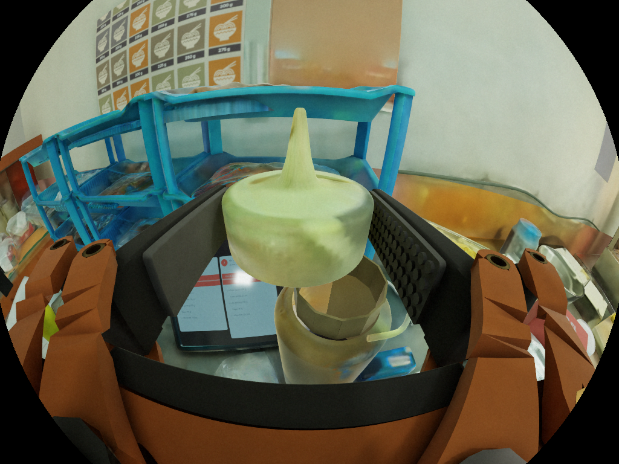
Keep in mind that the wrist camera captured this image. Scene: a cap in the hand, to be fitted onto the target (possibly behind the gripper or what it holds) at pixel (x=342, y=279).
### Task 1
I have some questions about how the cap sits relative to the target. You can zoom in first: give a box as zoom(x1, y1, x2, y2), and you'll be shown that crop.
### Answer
zoom(80, 70, 430, 420)
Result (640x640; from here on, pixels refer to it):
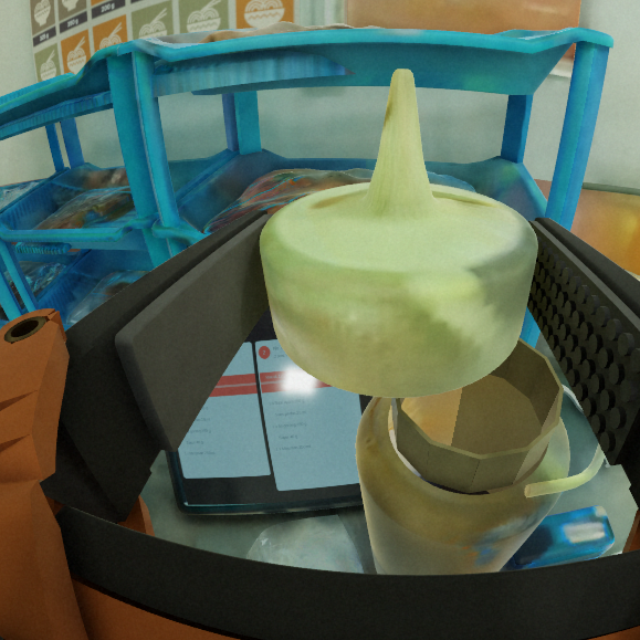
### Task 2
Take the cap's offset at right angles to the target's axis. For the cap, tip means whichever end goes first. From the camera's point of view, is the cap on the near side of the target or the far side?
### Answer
The near side.
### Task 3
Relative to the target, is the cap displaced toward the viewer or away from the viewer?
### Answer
Toward the viewer
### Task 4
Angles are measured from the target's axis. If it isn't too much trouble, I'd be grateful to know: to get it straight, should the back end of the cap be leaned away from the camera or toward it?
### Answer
Toward
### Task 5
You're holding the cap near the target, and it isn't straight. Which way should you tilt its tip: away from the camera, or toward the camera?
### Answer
away
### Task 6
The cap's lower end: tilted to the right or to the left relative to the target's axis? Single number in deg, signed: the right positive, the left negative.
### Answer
1.0
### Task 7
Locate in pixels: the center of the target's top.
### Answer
x=479, y=382
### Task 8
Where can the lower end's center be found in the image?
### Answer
x=397, y=309
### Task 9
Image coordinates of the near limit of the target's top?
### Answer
x=476, y=458
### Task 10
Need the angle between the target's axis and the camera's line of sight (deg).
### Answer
42.0°
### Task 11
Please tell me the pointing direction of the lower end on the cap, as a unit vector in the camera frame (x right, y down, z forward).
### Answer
[-0.04, 0.85, 0.53]
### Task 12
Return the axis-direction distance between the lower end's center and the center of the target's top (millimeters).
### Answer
33 mm
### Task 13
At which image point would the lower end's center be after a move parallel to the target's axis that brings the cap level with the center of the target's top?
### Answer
x=396, y=390
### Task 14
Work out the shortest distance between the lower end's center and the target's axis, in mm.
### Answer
27 mm
